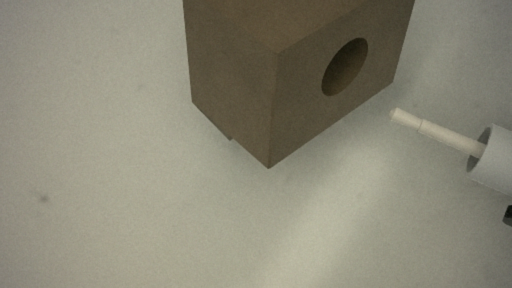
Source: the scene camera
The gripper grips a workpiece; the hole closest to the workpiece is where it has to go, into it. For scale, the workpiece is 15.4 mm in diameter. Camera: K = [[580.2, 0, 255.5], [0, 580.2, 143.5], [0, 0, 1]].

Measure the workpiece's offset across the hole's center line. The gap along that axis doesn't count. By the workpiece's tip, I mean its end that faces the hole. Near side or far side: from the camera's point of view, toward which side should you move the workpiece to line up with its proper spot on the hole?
Far side

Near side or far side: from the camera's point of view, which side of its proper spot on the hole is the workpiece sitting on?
Near side

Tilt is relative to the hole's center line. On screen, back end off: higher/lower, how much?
Higher, 12°

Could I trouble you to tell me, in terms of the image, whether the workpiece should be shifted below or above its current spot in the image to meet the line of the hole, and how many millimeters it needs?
Above, 2.9 mm

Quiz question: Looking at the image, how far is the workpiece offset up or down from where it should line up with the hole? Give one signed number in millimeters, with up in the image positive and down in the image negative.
-2.9 mm

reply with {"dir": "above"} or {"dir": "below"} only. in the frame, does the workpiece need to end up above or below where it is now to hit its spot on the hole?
{"dir": "above"}

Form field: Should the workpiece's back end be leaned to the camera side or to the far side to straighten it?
The back end should be leaned 23° to the camera side.

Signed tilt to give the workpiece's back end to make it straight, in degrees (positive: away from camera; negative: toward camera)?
-23°

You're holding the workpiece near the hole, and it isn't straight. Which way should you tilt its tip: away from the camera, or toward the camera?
away
